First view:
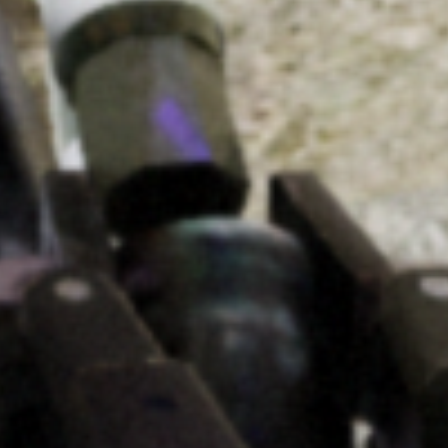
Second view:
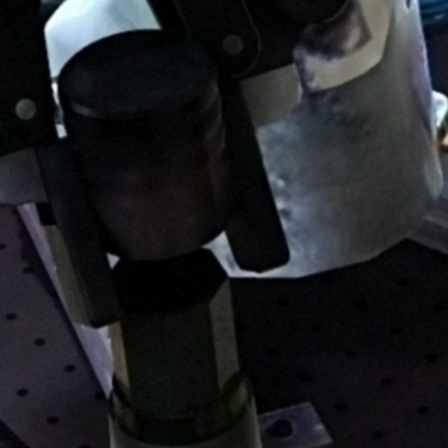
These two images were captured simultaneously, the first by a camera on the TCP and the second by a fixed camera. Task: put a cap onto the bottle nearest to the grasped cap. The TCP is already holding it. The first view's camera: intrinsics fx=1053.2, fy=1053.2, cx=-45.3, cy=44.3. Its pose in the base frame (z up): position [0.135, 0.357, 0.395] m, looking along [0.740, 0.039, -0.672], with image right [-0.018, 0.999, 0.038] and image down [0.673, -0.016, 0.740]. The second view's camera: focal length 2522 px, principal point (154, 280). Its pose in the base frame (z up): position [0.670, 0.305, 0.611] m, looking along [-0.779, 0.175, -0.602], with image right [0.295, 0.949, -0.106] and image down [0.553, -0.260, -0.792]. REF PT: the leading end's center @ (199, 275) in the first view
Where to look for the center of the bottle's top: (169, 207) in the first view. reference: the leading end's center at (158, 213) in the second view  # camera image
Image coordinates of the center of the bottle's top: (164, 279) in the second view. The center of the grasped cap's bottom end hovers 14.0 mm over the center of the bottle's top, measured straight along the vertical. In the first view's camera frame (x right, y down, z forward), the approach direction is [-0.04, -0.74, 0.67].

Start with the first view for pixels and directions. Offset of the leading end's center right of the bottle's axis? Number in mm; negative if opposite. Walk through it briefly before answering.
Leading end at (199, 275), bottle at (169, 207)
Gap along the axis ≈ 14.0 mm
Pushed straight on, it lands at (181, 195)
Its miss has a component of 14.4 px right
Scale that way ≈ 6.53 px/mm
Offset = 14.4 / 6.53 = 2.2 mm
=> 2.2

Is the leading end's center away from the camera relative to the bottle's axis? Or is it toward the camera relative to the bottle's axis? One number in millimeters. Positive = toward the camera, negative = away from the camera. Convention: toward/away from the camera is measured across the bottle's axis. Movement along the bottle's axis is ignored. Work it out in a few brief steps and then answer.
The first view: leading end at (199, 275), bottle at (169, 207)
The second view: leading end at (158, 213), bottle at (164, 279)
Let g be the gap along the axis, d the offset away from the first view's camera, and s the offset to the right in the first view
s ≈ 2.2 mm
In the first view it looks 10.3 mm out along the axis: 0.85 g + 0.53 d = 10.3
In the second view it looks 13.3 mm out along the axis: 0.8 g - 0.52 d + 0.3 s = 13.3
Solving: g = 13.9 mm, d = -2.9 mm
=> 2.9
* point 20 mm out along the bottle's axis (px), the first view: (194, 324)
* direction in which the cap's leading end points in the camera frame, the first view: [0.00, -0.74, 0.67]
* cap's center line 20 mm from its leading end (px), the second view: (144, 131)
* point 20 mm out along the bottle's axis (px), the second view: (154, 199)
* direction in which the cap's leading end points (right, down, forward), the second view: [0.14, 0.78, 0.61]
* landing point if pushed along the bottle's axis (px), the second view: (166, 268)

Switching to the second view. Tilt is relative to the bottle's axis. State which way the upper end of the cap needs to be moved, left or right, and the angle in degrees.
Right, 2 degrees
